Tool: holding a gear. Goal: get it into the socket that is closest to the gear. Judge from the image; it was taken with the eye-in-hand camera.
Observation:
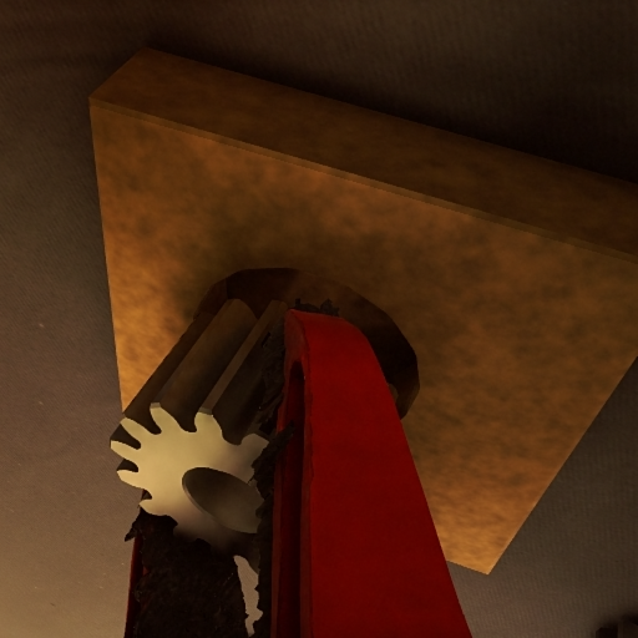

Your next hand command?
Swing the gear's back end 4.6° right, pivoting on its leading end. Move the gear 3.5 mm toward the camera. Then guide it straight in.
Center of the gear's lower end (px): [289, 389]
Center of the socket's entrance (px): [302, 360]
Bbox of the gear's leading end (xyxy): [186, 296, 401, 467]
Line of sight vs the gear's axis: 52.5°
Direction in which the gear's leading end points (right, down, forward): [0.36, -0.63, 0.69]
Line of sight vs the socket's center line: 50.3°
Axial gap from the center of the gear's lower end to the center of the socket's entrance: 4.4 mm
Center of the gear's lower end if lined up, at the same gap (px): [295, 378]
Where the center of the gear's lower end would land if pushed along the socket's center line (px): [297, 371]
